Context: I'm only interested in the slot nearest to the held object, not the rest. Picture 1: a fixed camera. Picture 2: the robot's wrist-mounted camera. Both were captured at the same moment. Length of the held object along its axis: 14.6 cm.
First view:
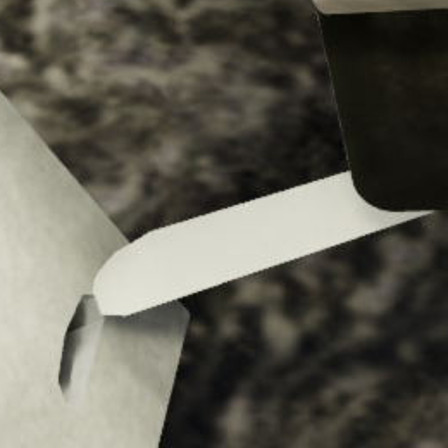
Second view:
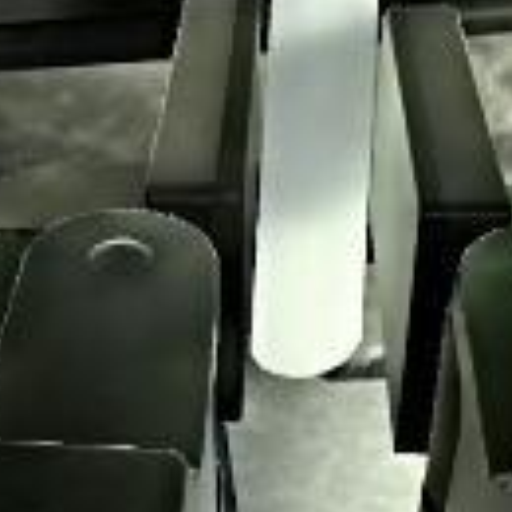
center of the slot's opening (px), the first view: (79, 346)
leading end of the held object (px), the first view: (97, 286)
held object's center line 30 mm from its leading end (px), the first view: (342, 202)
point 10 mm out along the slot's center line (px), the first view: (156, 315)
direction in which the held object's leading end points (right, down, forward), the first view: [-0.86, 0.28, 0.43]
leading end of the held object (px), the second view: (306, 372)
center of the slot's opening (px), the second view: (377, 363)
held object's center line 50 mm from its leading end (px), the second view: (310, 79)
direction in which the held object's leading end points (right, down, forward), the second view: [-0.01, 0.77, 0.63]
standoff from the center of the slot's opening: 0.4 mm
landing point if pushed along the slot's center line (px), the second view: (306, 373)
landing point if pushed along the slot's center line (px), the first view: (94, 287)
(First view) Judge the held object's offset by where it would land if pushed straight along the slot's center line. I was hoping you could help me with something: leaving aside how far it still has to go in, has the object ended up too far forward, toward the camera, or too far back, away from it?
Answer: back
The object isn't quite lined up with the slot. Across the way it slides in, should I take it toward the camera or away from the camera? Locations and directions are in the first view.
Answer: toward
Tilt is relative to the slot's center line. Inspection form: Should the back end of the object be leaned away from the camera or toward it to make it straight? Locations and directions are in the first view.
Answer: The back end should be leaned 2.3° toward the camera.
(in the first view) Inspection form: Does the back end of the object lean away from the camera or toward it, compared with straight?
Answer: The back end leans 2.3° away from the camera.
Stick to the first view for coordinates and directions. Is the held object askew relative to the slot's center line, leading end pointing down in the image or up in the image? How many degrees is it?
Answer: up, 2.8°
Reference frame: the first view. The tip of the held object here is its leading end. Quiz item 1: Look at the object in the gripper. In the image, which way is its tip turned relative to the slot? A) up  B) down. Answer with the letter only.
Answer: A
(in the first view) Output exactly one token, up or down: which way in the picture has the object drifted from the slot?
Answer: up
